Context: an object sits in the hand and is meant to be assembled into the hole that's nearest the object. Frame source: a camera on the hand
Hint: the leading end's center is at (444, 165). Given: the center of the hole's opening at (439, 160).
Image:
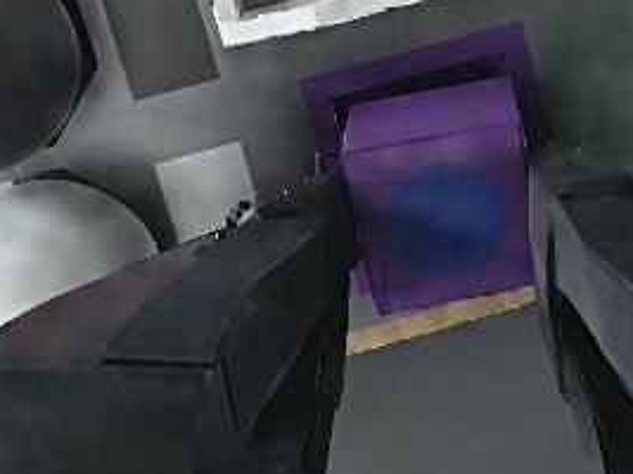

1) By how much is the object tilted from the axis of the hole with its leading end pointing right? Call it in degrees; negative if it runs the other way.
5
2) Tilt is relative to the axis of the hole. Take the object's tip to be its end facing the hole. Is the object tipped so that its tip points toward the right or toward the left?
Its tip points toward the right.
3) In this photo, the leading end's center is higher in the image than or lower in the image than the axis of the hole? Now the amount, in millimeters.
0 mm
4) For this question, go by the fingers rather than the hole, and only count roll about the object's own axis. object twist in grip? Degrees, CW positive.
-8°
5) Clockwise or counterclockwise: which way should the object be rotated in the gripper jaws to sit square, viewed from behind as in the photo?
Clockwise
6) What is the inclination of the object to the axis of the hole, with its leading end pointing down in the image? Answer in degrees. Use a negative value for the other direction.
-8
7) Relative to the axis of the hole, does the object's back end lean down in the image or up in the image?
Down
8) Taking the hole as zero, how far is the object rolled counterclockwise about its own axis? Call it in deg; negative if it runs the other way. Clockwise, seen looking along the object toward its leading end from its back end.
-2
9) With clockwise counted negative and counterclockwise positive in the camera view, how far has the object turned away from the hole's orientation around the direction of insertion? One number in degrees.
-2°
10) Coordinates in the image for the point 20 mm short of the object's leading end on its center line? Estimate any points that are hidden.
(446, 215)
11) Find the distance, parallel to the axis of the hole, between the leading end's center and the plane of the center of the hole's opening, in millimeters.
Can't tell exactly from nearly end-on: about 0 to 11 mm. A look from the side would settle it.
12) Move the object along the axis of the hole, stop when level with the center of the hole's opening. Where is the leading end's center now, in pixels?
(441, 159)
